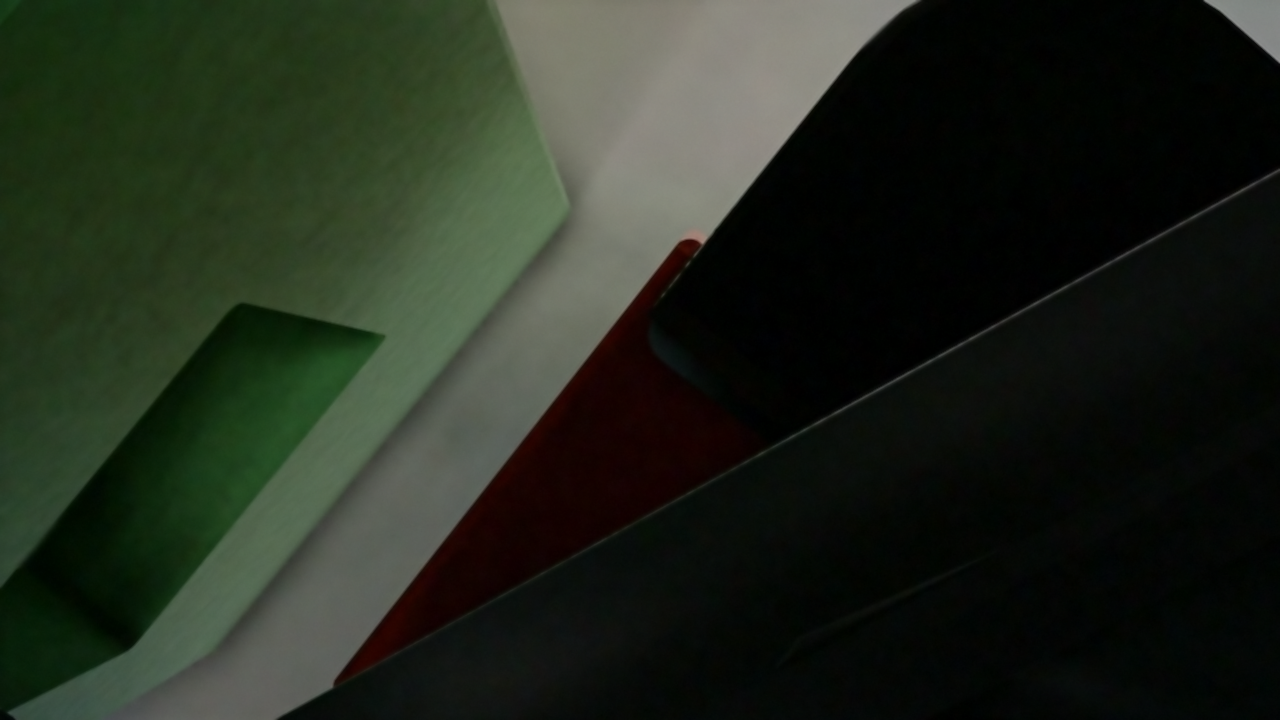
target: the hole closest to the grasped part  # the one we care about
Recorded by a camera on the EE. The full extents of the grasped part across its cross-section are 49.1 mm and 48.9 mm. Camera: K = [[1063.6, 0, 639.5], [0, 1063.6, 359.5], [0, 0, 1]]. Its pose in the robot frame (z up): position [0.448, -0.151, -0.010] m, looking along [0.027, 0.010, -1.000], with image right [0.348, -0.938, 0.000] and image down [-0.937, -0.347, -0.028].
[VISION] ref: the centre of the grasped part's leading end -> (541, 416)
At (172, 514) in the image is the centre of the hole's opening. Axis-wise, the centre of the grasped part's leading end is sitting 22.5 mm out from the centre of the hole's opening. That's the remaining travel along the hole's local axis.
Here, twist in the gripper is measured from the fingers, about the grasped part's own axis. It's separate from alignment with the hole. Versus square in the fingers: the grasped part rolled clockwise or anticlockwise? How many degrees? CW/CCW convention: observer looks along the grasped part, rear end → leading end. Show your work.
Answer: Across its leading end, its midline runs from (402, 593) to (689, 227)
Square in the fingers, that would run from (409, 584) to (688, 229)
So it's rolled about 6° clockwise
Final answer: 6° clockwise
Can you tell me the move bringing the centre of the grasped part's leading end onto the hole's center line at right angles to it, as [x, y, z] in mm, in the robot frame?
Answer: [-29.3, 9.9, 2.1]
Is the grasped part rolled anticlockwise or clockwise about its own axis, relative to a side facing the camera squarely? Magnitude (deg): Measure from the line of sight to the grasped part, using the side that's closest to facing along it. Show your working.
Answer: Across its leading end, its midline runs from (402, 593) to (689, 227)
Square to the camera, that would run from (390, 608) to (686, 232)
So it's rolled about 14° anticlockwise
Final answer: 14° anticlockwise
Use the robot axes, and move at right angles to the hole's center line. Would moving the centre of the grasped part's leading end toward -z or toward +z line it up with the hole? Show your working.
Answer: Move toward the bottom of the picture ≈ 30.6 mm, along [-0.93, 0.31, 0.22]
Move further from the camera ≈ 4.5 mm, along [-0.20, 0.07, -0.98]
z: 30.6 × 0.22 + 4.5 × -0.98 = 2.3 mm
Final answer: +z
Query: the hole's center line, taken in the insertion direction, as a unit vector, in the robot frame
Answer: [0.32, 0.95, 0.00]
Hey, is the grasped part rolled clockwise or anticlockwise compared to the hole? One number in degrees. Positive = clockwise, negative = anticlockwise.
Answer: -10
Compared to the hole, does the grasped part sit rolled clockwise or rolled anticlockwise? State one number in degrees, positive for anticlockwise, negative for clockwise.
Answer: 10
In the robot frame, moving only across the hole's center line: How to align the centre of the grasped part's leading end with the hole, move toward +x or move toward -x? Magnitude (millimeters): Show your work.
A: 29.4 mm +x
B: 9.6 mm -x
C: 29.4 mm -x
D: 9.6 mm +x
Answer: Move toward the bottom of the picture ≈ 30.6 mm, along [-0.93, 0.31, 0.22]
Move further from the camera ≈ 4.5 mm, along [-0.20, 0.07, -0.98]
x: 30.6 × -0.93 + 4.5 × -0.2 = -29.4 mm
Final answer: C
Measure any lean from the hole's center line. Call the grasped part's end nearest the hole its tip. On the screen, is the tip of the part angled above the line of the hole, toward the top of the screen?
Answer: No
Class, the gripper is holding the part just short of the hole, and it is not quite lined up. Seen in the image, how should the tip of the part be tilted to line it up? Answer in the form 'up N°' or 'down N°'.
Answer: up 2°
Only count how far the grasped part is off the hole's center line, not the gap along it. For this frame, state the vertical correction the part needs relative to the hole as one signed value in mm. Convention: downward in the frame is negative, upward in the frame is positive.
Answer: -30.6 mm
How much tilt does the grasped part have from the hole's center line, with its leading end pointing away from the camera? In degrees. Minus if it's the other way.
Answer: -3
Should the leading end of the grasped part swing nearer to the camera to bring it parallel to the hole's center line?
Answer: No
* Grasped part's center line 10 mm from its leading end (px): (618, 475)
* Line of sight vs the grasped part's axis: 90°
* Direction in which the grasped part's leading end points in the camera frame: [-0.79, -0.62, -0.04]
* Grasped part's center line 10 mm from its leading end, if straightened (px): (617, 477)
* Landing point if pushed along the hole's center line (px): (372, 278)
